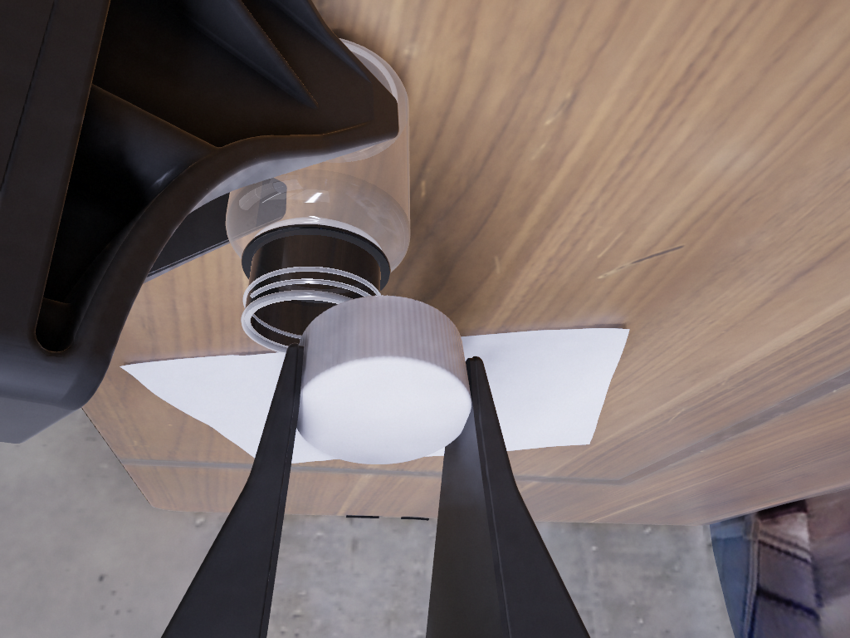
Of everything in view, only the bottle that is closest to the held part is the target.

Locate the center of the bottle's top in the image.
[312, 331]
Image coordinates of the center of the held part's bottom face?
[378, 350]
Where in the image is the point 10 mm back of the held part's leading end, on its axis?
[379, 385]
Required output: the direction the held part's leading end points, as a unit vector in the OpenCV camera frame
[-0.08, -0.71, 0.70]
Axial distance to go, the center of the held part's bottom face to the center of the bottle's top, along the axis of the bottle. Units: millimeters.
7.1 mm
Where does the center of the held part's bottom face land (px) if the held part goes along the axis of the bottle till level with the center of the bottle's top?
[378, 322]
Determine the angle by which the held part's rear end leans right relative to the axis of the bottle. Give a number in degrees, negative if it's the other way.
1
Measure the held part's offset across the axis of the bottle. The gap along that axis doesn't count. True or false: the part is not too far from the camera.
True
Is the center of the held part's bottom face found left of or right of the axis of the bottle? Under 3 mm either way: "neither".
right
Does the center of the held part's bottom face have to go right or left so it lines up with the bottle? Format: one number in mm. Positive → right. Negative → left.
-15.4
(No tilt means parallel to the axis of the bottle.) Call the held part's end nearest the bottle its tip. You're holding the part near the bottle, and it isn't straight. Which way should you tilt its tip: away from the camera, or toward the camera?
toward
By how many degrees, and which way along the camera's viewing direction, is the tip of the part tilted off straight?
17° away from the camera
